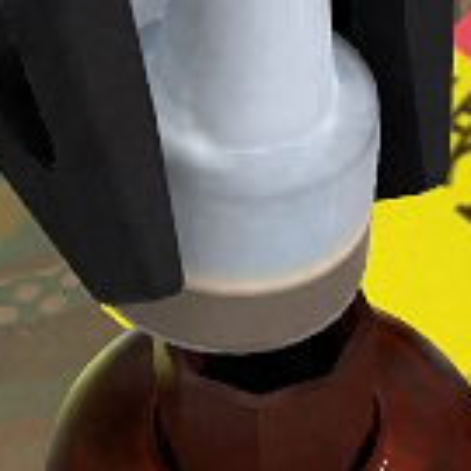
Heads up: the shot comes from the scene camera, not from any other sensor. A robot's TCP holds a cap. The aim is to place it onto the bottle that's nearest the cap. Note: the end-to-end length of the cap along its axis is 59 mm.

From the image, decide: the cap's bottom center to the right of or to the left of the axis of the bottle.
Left
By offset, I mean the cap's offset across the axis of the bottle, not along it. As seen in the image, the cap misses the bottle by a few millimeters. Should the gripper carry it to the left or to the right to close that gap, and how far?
To the right, 3.6 mm
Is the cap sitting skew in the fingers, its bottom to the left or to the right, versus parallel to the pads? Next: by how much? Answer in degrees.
Right, 1°
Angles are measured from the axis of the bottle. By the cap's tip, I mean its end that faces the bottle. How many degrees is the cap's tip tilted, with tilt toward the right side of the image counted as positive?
-5°
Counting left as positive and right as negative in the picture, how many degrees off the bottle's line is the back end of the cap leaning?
-5°
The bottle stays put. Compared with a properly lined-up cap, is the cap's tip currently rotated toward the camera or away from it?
The tip is rotated 7° toward the camera.
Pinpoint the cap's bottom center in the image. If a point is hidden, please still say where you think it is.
(224, 253)
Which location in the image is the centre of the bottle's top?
(262, 316)
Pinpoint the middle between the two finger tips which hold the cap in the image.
(276, 248)
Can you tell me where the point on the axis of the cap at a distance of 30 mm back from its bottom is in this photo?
(245, 22)
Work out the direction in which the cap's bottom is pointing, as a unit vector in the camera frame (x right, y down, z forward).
[0.01, 0.63, 0.77]
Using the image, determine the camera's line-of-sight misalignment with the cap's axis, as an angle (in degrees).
45°
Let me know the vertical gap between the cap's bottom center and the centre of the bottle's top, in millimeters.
11.0 mm
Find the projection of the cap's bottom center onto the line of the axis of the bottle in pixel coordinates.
(260, 249)
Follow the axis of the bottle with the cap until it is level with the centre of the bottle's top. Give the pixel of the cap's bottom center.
(227, 319)
